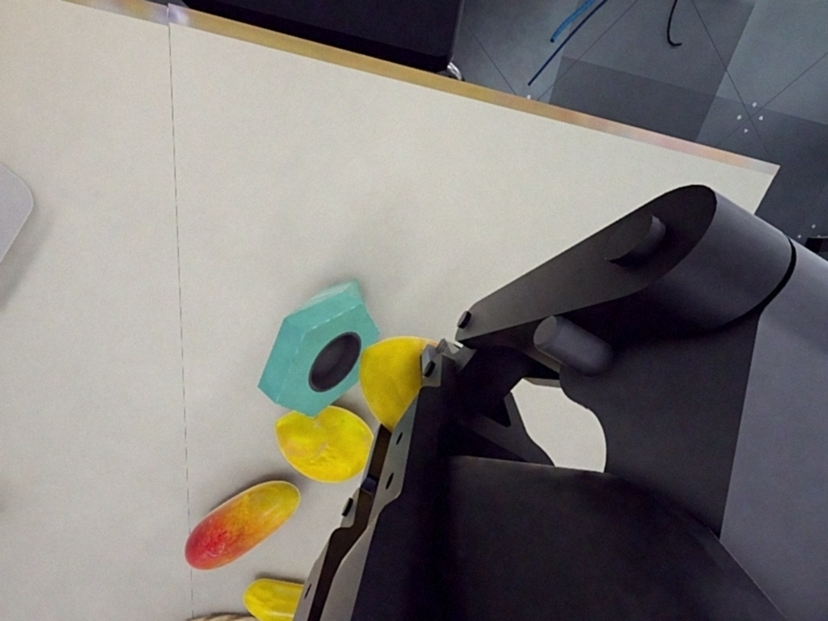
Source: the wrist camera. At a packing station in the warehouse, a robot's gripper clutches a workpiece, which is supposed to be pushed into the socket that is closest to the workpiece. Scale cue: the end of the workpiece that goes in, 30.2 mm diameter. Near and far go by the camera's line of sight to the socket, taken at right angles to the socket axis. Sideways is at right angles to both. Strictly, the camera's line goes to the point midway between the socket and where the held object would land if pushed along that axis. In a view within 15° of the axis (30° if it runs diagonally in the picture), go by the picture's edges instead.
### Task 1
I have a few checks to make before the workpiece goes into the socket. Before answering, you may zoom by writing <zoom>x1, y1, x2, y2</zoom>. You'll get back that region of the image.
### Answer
<zoom>270, 260, 470, 460</zoom>
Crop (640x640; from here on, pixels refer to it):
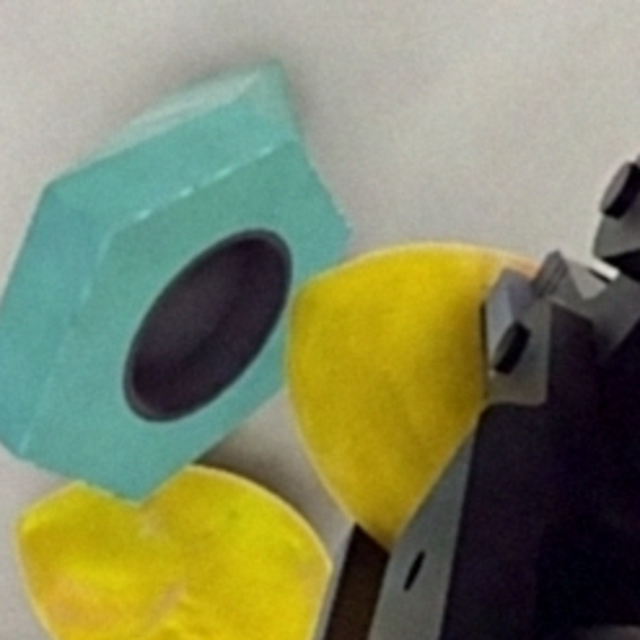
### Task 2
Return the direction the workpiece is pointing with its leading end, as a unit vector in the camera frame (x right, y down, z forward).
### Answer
[-0.82, -0.46, 0.33]
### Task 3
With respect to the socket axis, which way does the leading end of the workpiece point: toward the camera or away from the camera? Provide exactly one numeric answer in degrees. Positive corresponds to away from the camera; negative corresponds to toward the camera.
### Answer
-6
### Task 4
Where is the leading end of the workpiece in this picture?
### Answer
(299, 292)
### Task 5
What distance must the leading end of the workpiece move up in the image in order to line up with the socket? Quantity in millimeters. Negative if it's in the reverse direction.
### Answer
-12.7
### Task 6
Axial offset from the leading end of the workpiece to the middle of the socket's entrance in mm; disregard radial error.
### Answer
14.7 mm
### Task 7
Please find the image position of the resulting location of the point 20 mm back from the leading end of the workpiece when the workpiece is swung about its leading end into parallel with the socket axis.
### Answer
(390, 352)
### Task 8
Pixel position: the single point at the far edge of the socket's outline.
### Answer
(257, 350)
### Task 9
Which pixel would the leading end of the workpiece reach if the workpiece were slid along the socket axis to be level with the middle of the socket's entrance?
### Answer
(238, 252)
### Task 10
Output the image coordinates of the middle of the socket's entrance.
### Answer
(215, 326)
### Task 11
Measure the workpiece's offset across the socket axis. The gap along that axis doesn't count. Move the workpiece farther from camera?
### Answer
Yes
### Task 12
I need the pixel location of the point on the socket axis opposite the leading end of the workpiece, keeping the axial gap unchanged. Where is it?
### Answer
(274, 367)
